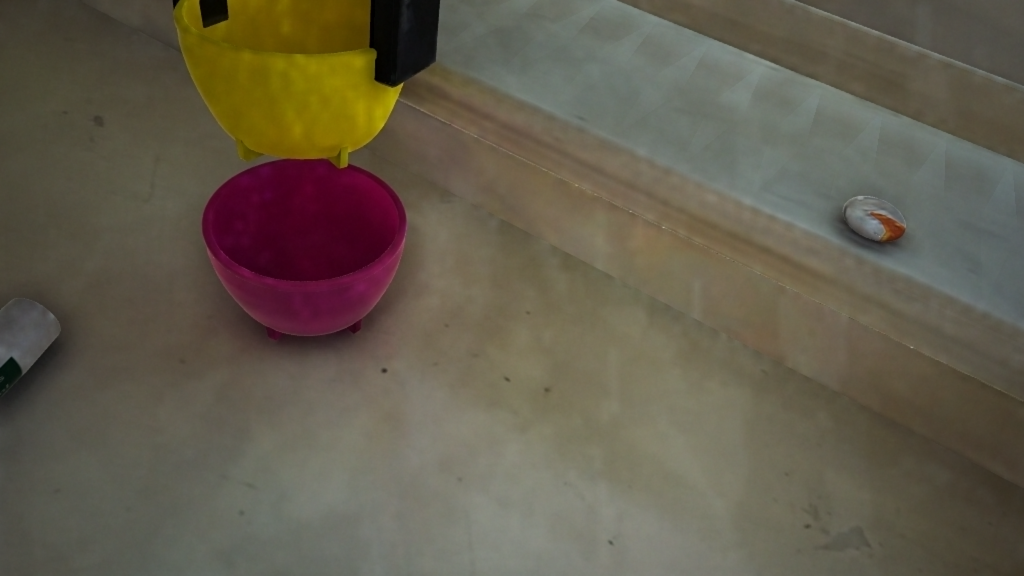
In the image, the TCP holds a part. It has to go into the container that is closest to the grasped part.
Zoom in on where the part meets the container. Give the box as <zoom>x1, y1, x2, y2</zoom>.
<zoom>90, 0, 540, 450</zoom>
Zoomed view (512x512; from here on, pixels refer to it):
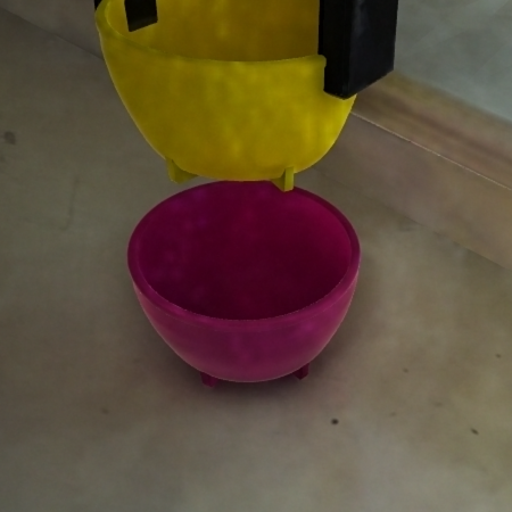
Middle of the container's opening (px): (247, 245)
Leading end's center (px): (244, 152)
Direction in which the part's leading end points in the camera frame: [-0.12, 0.78, 0.61]
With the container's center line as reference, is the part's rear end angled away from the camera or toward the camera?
Away
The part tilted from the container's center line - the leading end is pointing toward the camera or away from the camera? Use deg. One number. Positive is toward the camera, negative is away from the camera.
7
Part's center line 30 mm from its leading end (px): (237, 33)
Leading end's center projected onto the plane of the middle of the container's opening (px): (248, 224)
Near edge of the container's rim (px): (251, 319)
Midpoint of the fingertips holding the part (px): (244, 66)
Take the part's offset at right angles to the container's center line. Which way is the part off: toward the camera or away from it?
Away from the camera, 8.6 mm.
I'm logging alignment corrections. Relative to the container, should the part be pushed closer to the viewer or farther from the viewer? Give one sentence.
It should be pushed closer to the viewer.
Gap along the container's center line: 23.2 mm
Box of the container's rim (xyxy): [136, 182, 351, 318]
